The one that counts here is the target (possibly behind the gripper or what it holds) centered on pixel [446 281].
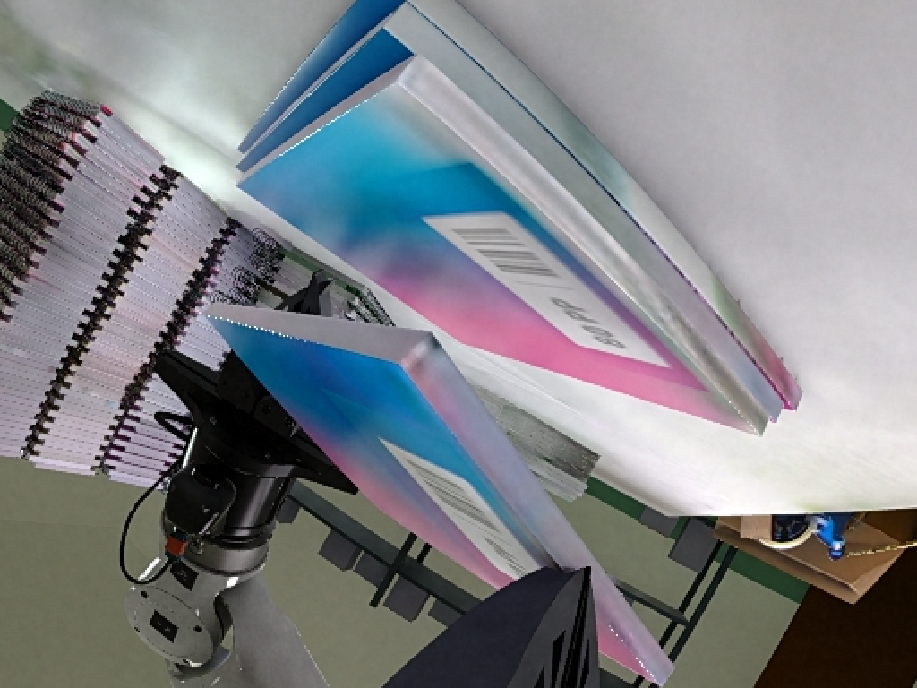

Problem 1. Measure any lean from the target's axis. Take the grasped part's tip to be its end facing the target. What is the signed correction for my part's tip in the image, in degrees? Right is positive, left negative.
-14°
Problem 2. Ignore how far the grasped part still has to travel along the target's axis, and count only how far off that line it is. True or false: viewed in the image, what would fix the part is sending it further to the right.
False
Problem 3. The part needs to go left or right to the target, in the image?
Left
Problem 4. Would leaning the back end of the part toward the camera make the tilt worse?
Yes
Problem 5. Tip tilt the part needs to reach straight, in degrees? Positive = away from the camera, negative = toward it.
-14°
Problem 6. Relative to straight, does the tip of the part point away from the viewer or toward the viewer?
away
